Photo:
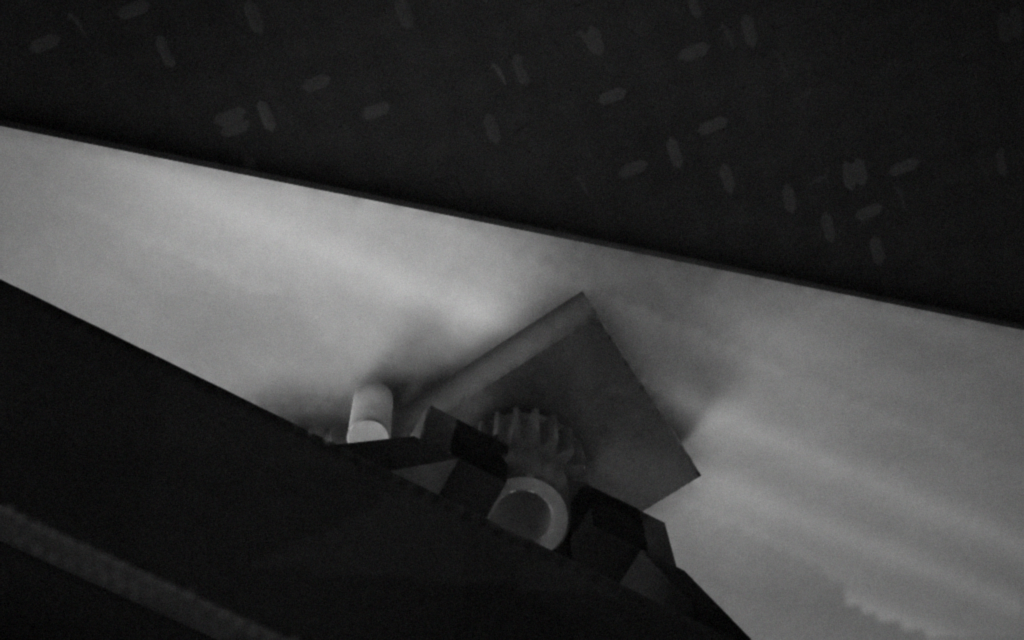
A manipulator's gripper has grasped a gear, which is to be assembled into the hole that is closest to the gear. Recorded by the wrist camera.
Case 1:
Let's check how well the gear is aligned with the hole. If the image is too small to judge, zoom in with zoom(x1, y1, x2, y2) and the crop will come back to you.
zoom(400, 300, 690, 590)
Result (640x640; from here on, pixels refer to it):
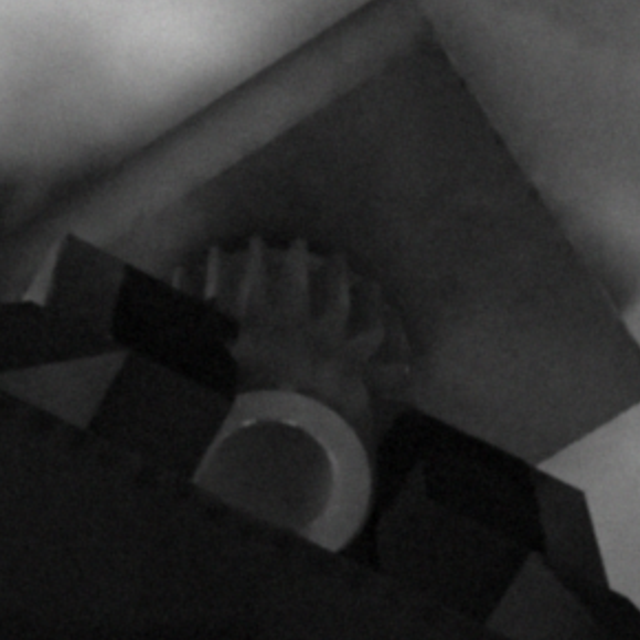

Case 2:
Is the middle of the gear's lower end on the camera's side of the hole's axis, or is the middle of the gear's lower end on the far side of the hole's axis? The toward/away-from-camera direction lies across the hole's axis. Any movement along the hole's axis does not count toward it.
Camera's side

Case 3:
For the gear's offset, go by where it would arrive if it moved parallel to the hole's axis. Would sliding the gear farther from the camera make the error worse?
No

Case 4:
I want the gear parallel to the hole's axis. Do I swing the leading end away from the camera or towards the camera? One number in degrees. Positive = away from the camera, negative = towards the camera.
-1.9

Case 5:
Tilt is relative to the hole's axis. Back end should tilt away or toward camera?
away
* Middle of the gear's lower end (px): (270, 366)
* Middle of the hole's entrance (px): (267, 384)
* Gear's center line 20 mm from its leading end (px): (269, 479)
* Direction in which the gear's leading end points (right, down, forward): [0.01, -0.28, 0.96]
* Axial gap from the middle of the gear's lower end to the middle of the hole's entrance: 2.8 mm
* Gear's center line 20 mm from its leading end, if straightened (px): (296, 482)
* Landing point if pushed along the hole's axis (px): (267, 352)
